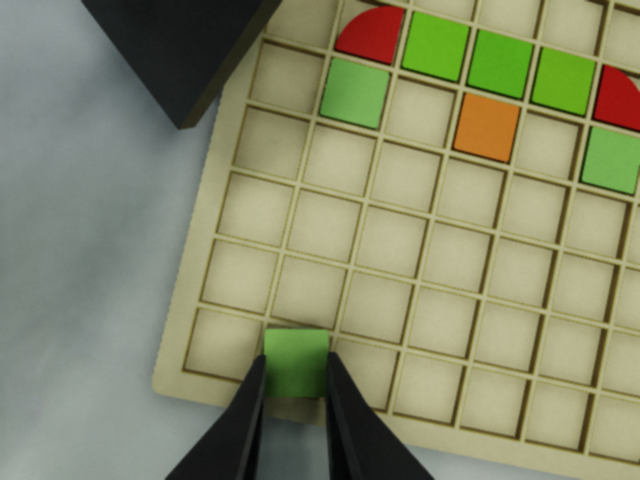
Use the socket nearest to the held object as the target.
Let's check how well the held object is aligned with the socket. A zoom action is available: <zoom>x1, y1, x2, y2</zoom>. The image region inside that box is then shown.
<zoom>210, 280, 370, 440</zoom>
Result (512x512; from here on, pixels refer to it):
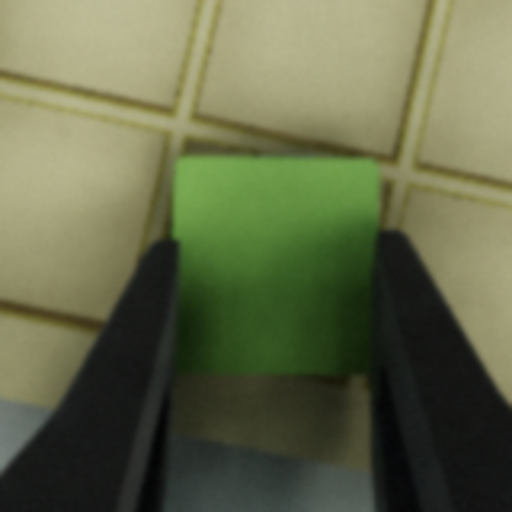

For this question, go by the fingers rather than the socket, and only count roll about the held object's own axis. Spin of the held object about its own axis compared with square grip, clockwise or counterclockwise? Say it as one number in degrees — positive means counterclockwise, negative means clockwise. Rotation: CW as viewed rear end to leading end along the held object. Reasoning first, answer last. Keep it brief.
Across its leading end, its midline runs from (173, 258) to (377, 261)
Square in the fingers, that would run from (173, 257) to (377, 262)
So it's rolled about 1° counterclockwise
Final answer: +1

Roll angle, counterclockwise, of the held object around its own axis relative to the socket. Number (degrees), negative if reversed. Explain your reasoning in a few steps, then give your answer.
Across its leading end, its midline runs from (173, 258) to (377, 261)
Matched to the socket, that would run from (176, 237) to (375, 283)
So it's rolled about 12° counterclockwise
Final answer: +12

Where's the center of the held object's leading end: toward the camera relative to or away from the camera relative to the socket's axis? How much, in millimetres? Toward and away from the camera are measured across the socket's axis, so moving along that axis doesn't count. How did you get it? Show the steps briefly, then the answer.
Leading end at (275, 260), socket at (267, 260)
Gap along the axis ≈ 6.1 mm
Pushed straight in, it lands at (275, 245)
Its miss has a component of 14.5 px toward the camera
Scale that way ≈ 7.88 px/mm
Offset = 14.5 / 7.88 = 1.8 mm
Final answer: toward, 1.8 mm

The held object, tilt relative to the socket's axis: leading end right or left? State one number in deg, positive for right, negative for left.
+3

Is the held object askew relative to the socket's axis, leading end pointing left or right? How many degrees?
right, 3 degrees

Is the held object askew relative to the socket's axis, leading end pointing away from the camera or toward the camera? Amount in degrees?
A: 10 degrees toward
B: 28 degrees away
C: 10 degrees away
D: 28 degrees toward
C

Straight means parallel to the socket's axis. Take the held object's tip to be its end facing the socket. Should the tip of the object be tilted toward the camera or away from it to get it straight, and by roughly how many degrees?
Toward the camera, 10°
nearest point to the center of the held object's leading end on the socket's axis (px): (267, 275)
